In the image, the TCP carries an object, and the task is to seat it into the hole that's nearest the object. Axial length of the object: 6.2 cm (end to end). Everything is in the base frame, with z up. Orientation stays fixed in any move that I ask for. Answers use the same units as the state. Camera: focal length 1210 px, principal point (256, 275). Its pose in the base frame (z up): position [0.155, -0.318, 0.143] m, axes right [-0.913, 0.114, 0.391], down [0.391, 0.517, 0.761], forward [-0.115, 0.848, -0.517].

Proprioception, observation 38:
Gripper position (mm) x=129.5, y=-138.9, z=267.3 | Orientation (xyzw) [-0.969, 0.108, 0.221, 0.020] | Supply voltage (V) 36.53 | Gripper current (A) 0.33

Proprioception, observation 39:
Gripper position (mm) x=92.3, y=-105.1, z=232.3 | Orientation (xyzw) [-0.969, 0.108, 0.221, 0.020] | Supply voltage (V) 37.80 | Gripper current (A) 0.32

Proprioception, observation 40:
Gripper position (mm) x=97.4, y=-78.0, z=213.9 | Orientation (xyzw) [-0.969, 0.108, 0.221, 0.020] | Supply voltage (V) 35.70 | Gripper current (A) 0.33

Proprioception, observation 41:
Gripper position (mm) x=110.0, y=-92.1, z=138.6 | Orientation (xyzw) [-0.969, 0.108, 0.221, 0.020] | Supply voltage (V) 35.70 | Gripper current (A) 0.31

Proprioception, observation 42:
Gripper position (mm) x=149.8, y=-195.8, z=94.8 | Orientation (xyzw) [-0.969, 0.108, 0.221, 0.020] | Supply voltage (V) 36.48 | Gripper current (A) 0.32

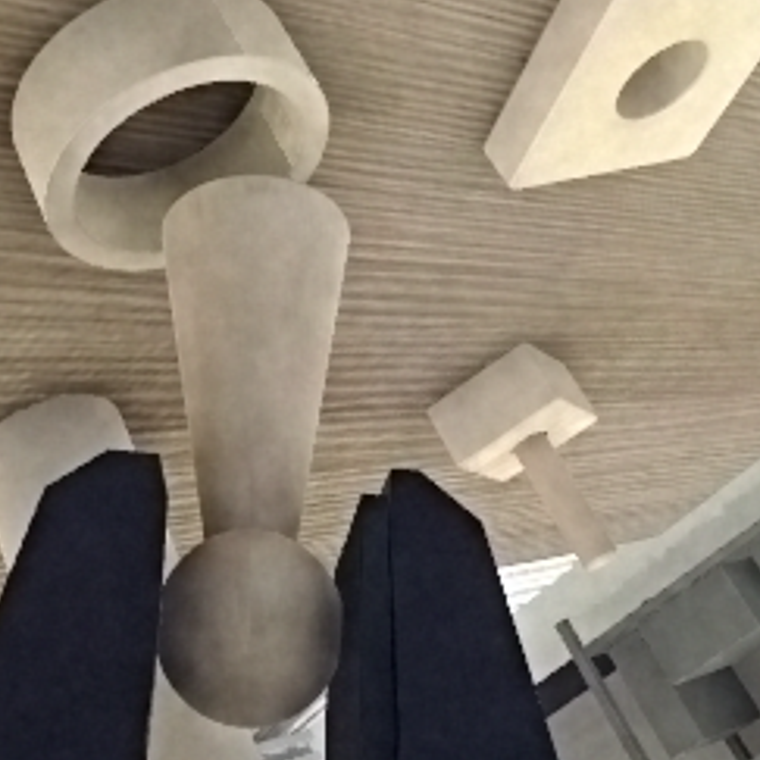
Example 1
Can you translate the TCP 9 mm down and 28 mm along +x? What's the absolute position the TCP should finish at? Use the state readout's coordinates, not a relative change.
x=177.8, y=-195.8, z=85.8
